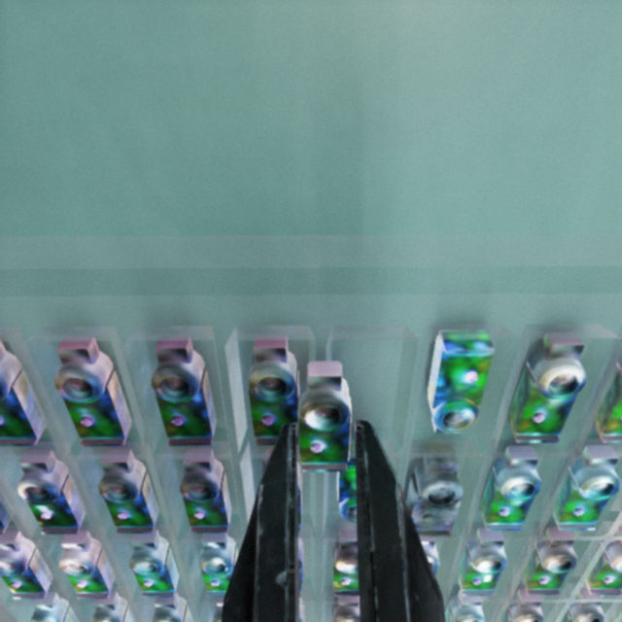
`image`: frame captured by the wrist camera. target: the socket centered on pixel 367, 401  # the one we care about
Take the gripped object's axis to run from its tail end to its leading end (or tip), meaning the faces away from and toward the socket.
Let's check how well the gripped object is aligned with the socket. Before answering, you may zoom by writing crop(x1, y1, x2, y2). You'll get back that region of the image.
crop(130, 230, 440, 540)
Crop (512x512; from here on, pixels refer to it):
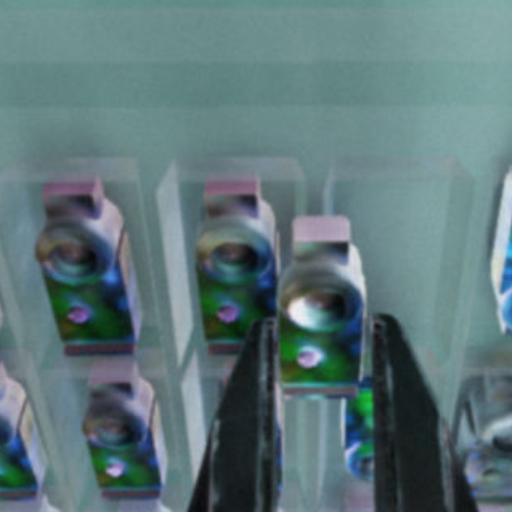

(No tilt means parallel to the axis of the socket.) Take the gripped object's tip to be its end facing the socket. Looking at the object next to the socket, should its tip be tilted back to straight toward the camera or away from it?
Its tip should be tilted back away from the camera.

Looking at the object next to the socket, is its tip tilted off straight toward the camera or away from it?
Its tip is tilted off toward the camera.

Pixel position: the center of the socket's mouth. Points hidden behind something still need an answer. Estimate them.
[391, 282]

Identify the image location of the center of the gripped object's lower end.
[320, 290]

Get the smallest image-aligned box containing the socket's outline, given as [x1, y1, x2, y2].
[320, 180, 476, 368]

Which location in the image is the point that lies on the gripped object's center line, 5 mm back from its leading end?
[320, 316]

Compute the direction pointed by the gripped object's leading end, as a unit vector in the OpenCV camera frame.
[-0.01, -0.62, 0.79]

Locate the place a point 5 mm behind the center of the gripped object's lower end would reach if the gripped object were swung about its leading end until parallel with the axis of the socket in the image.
[320, 315]

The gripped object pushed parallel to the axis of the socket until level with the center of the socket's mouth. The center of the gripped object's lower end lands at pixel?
[319, 283]
